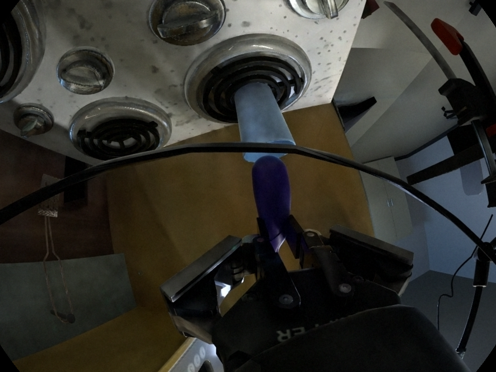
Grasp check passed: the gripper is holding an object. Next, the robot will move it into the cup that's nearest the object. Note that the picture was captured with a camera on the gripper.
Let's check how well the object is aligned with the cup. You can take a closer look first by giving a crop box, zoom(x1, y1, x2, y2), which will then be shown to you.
zoom(190, 120, 370, 300)
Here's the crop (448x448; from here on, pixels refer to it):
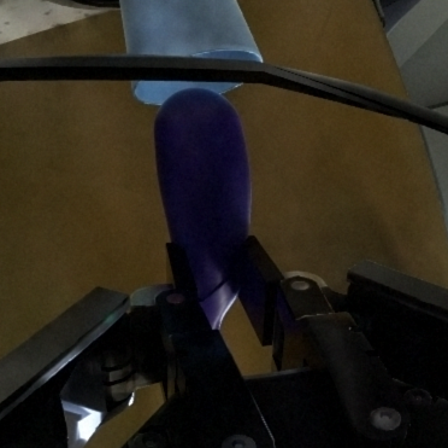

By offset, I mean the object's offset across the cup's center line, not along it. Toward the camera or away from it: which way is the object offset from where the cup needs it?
Toward

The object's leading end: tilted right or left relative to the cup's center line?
Right

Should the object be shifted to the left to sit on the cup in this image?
No

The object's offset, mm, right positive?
-3.3 mm

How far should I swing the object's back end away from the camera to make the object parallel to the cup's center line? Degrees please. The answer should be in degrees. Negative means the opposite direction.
-9.2

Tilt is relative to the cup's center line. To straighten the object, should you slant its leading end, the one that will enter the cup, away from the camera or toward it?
away
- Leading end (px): [191, 87]
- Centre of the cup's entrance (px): [198, 79]
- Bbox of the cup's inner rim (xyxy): [136, 50, 260, 104]
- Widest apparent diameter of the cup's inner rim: 128 px
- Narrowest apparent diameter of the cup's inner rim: 43 px
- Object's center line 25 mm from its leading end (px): [200, 160]
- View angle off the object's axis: 80.6°
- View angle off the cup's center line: 70.5°
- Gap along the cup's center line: 5.0 mm
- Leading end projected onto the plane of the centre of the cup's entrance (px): [187, 74]
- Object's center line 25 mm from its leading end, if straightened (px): [209, 157]
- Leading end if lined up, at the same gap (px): [202, 92]
